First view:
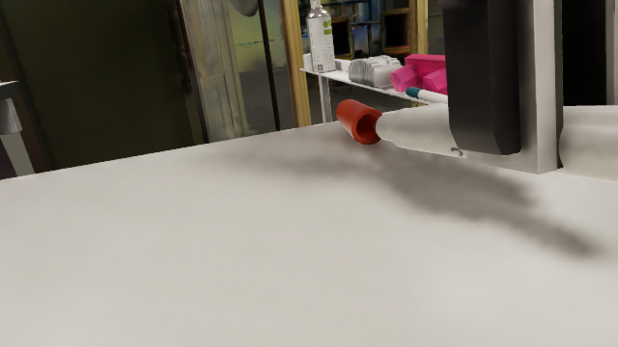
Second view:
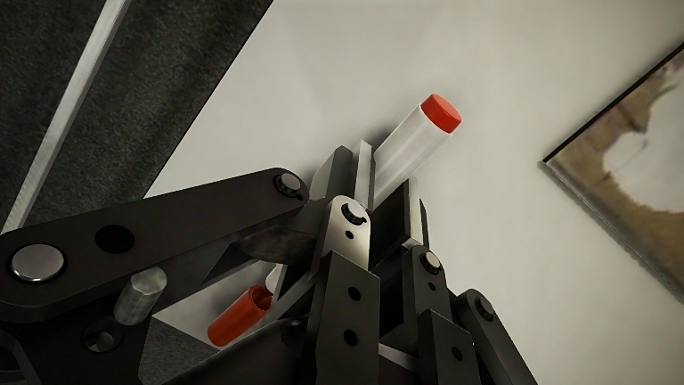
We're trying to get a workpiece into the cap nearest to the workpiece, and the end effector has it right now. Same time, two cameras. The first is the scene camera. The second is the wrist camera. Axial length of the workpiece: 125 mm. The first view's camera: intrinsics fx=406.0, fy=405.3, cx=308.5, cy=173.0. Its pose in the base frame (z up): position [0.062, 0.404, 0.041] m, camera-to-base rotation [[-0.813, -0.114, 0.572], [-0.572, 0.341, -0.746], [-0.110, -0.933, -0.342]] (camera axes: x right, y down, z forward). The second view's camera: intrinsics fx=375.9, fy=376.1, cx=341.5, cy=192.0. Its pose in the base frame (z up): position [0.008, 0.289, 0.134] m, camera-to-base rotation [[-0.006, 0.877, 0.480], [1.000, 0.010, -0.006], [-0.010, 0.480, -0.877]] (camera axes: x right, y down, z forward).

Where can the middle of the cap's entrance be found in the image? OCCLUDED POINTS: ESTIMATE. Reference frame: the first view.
(369, 127)

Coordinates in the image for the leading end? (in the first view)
(373, 125)

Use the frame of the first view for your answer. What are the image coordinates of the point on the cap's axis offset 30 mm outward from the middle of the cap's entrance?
(394, 145)

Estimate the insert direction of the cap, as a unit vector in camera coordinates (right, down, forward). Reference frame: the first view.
[-0.17, -0.33, 0.93]

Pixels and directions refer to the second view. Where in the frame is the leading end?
(263, 297)

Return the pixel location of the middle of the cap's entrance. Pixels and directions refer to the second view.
(262, 299)

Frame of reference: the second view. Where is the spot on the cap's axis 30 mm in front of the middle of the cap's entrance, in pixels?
(303, 266)

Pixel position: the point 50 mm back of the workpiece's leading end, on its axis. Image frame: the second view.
(318, 239)

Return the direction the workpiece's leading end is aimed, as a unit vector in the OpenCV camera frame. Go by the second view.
[-0.58, 0.63, 0.52]

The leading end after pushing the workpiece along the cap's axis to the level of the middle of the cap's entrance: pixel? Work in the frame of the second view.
(260, 299)

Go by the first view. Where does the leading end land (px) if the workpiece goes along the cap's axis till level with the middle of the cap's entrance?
(371, 124)

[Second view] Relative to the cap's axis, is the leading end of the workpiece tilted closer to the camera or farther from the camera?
Farther

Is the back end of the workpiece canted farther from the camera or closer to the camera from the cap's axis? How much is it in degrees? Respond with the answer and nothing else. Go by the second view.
Closer, 12.4 degrees

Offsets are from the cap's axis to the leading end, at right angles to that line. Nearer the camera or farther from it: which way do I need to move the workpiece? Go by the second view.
Farther from it.

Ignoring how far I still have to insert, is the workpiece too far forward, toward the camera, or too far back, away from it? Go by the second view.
It's too far forward.
